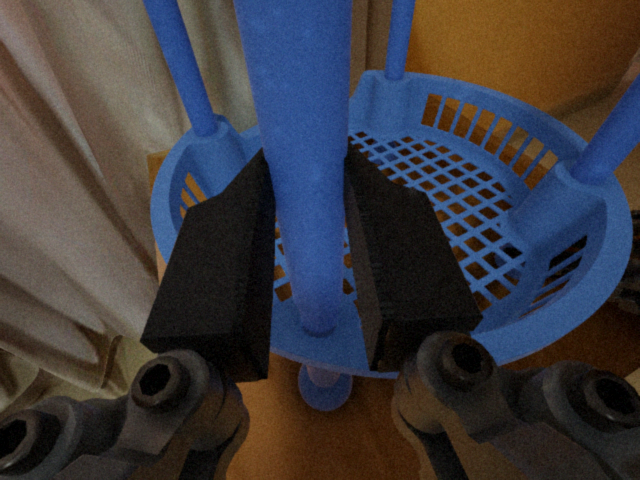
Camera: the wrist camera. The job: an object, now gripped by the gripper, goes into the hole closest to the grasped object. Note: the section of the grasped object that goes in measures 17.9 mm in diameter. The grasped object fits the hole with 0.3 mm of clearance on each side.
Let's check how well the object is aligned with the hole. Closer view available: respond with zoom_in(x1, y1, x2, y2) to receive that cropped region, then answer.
zoom_in(220, 190, 380, 350)
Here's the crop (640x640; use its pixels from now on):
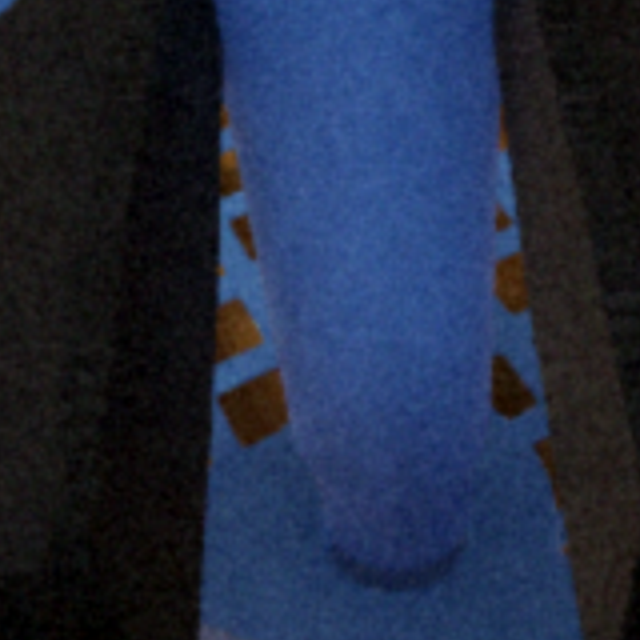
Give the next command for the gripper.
It's lined up and straight, so push it straight in.
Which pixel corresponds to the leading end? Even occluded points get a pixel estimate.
[397, 503]
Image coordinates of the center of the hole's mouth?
[396, 516]
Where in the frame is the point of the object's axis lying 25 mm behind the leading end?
[388, 388]
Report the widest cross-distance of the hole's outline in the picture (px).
154
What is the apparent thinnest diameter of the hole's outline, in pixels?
143
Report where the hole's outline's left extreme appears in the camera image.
[319, 525]
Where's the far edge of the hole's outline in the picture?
[389, 447]
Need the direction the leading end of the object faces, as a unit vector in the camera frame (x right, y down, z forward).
[0.04, 0.67, 0.74]
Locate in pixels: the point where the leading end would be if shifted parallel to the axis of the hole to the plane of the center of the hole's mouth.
[398, 515]
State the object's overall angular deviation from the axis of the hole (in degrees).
1
